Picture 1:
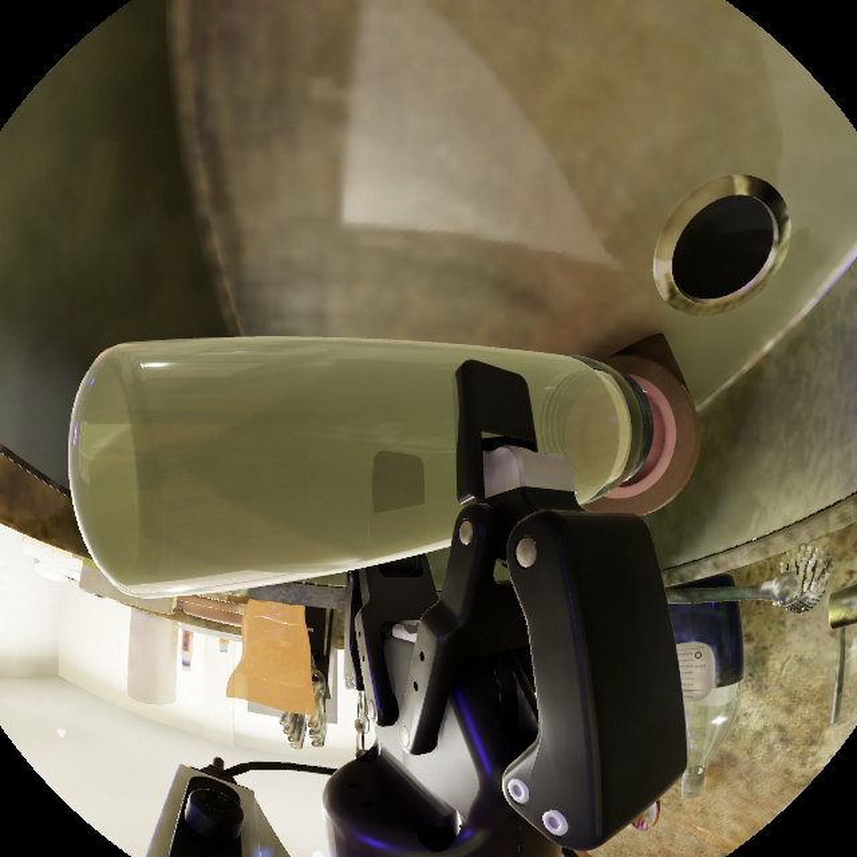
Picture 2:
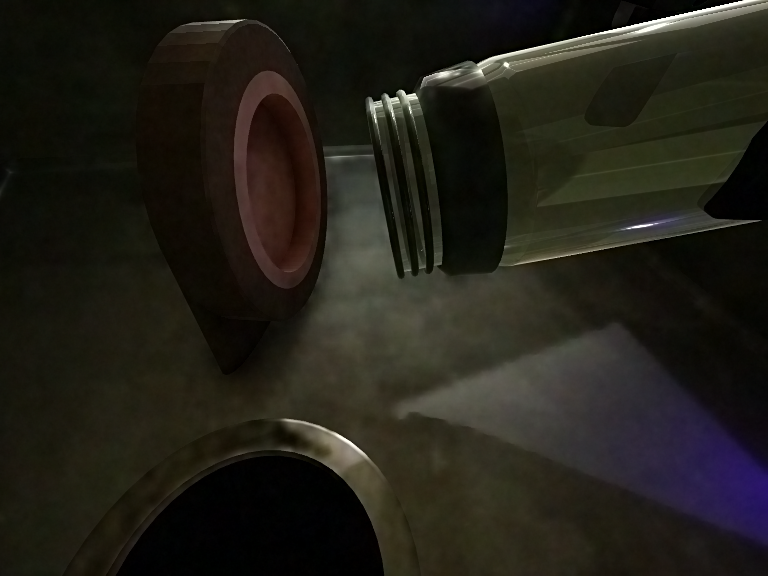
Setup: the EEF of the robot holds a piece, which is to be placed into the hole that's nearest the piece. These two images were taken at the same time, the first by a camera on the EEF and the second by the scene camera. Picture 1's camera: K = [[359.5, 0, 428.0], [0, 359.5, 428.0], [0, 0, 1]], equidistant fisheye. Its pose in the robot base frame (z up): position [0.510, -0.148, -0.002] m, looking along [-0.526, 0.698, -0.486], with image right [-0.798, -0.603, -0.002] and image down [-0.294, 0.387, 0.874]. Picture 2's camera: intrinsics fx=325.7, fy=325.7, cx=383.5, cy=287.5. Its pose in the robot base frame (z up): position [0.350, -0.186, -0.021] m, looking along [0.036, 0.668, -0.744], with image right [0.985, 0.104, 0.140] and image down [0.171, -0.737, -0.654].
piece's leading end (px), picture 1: (602, 426)
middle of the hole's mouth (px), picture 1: (617, 435)
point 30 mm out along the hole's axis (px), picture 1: (597, 429)
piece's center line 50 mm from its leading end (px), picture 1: (540, 433)
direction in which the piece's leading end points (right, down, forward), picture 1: [0.86, -0.06, 0.50]
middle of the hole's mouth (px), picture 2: (290, 189)
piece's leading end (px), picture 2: (382, 195)
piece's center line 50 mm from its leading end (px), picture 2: (522, 167)
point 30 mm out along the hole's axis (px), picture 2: (366, 189)
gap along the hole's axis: 36.9 mm
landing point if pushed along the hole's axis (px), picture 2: (284, 194)
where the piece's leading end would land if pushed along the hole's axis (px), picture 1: (625, 433)
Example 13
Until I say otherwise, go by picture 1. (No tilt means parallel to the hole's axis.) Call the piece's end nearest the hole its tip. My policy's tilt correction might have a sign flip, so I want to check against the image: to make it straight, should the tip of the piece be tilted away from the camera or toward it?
The tip should be tilted away from the camera.
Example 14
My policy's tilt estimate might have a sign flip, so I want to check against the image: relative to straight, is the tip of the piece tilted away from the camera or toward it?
The tip is tilted toward the camera.
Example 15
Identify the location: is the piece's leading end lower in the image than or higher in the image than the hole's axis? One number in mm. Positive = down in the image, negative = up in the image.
-2.4
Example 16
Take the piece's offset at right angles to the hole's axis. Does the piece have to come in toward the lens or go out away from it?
out
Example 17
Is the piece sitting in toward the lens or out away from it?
in
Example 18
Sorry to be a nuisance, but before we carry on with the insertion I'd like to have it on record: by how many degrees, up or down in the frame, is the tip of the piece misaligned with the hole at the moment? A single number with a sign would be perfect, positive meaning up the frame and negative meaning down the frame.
+12°
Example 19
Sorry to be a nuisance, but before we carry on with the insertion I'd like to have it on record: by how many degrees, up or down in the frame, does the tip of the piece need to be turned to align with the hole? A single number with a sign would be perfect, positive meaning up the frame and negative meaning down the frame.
-12°
